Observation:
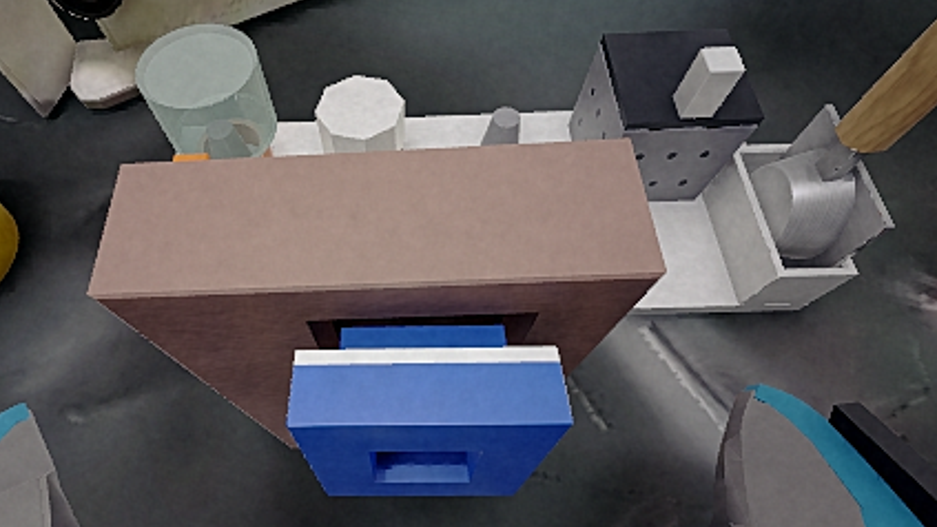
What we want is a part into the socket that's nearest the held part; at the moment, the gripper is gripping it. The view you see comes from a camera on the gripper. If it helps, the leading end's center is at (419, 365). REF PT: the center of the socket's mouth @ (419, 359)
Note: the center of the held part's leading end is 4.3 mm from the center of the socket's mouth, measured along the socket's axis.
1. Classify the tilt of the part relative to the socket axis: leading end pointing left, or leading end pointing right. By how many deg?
0°
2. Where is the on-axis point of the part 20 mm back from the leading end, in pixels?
(423, 453)
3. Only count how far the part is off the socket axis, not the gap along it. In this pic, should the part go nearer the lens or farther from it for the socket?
Farther
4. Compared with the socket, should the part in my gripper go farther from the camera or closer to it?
It should go farther from the camera.
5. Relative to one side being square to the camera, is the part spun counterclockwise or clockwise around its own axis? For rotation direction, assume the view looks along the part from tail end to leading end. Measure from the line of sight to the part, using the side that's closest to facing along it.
clockwise
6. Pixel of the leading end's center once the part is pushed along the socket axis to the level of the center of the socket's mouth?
(419, 347)
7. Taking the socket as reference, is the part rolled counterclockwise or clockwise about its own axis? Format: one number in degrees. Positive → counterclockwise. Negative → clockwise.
-1
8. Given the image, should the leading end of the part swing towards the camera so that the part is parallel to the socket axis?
yes
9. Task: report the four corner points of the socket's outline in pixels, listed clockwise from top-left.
(305, 320), (539, 312), (498, 386), (340, 390)
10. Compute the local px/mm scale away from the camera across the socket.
1.5
